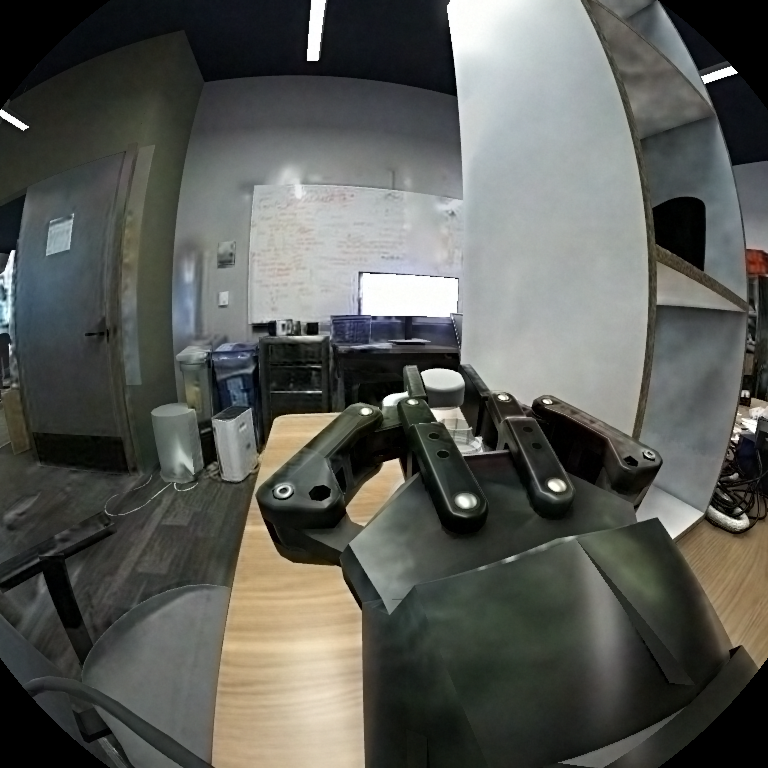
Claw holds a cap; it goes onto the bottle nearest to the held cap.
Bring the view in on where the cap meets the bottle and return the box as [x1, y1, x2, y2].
[370, 340, 500, 470]
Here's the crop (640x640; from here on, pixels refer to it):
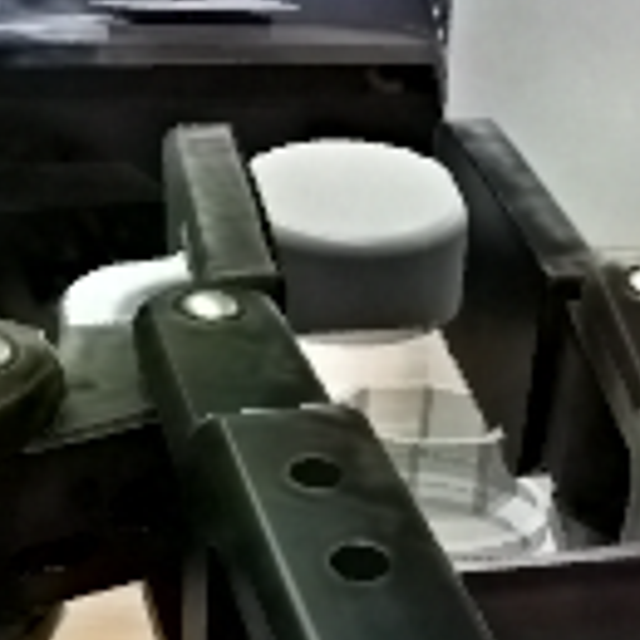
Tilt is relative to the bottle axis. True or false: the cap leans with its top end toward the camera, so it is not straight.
True
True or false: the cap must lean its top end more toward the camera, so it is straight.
False
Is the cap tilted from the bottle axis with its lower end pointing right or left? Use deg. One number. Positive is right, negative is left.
-1
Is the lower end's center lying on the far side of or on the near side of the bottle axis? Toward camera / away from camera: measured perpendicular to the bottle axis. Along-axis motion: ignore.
Far side
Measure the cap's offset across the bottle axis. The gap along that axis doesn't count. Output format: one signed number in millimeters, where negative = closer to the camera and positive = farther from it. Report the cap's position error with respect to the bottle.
13.9
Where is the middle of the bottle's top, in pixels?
(422, 411)
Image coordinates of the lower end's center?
(344, 283)
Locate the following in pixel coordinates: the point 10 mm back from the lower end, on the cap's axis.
(349, 198)
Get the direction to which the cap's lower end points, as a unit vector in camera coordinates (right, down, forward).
[0.03, 0.89, 0.45]
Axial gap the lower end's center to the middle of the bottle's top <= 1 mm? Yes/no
No
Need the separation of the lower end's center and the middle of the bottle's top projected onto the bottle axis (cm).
0.89 cm
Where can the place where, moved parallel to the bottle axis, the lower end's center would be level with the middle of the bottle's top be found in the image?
(338, 365)
